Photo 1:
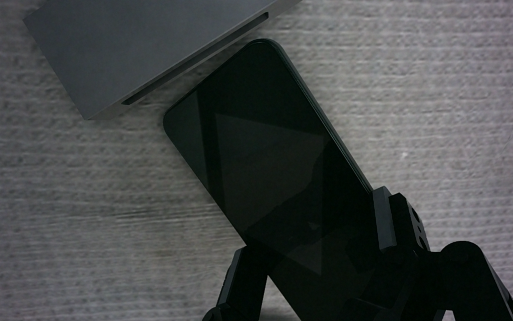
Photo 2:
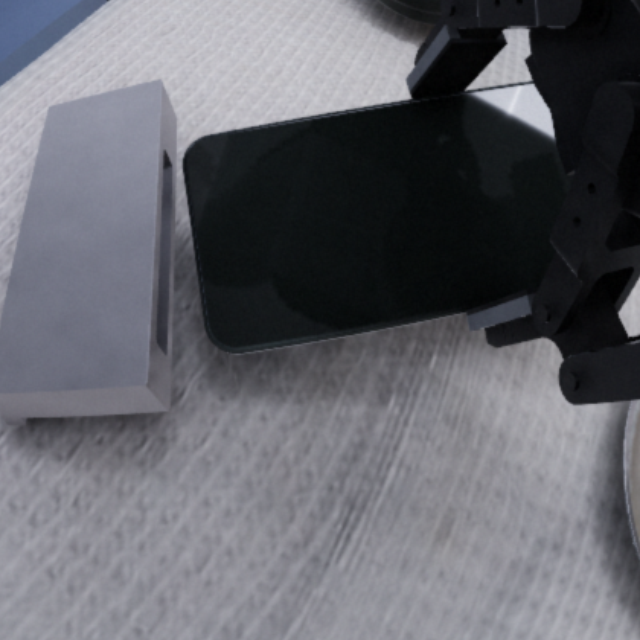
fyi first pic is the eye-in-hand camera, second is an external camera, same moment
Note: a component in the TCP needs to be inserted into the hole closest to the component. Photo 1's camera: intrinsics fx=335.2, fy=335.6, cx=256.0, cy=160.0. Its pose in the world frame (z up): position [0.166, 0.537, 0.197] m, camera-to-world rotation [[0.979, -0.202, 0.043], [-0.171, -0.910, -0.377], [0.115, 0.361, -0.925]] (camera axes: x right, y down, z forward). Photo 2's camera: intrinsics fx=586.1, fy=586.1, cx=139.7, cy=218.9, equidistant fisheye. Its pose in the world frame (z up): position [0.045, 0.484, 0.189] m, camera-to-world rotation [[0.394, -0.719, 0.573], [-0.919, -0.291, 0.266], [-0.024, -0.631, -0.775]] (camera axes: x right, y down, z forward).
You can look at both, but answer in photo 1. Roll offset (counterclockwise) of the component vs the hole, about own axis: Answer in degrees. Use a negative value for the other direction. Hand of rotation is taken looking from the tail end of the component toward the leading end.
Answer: 22
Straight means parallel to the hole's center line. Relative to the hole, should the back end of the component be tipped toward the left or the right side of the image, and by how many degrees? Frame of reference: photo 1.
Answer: Toward the left side, 5 degrees
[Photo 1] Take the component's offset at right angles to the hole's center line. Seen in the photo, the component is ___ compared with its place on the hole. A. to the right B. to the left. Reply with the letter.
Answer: A
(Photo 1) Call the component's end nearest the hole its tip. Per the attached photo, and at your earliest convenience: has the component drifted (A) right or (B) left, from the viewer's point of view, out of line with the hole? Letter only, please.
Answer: A
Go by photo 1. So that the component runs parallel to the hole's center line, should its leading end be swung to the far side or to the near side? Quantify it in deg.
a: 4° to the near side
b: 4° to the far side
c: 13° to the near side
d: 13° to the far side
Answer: b
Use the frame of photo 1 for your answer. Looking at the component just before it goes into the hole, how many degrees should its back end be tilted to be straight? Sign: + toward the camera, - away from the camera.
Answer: +4°
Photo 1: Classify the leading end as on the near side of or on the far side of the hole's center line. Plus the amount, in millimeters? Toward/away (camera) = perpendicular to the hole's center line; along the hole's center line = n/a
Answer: far side, 4.9 mm
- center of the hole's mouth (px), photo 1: x=194, y=60
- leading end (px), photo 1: x=206, y=77
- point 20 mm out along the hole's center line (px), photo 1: x=216, y=98
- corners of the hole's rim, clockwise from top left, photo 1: x=119, y=104, x=268, y=10, x=268, y=18, x=129, y=105
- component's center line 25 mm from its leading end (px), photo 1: x=236, y=121
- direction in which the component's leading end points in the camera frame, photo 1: [-0.57, -0.81, -0.14]
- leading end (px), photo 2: x=194, y=245
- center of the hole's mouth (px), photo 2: x=165, y=241
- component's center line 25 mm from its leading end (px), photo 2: x=268, y=233
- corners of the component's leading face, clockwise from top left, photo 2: x=179, y=152, x=183, y=160, x=208, y=343, x=205, y=341
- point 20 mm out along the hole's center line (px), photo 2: x=224, y=232
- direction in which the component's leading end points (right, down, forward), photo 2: [-0.97, 0.17, 0.18]
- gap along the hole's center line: 8.4 mm
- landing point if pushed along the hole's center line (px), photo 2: x=169, y=249
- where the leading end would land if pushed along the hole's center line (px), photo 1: x=197, y=62
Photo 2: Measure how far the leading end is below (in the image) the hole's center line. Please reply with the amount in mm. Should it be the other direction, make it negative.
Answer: 2.8
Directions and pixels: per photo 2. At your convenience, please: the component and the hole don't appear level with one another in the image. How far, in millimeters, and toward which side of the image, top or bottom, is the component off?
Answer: Toward the bottom, 2.8 mm
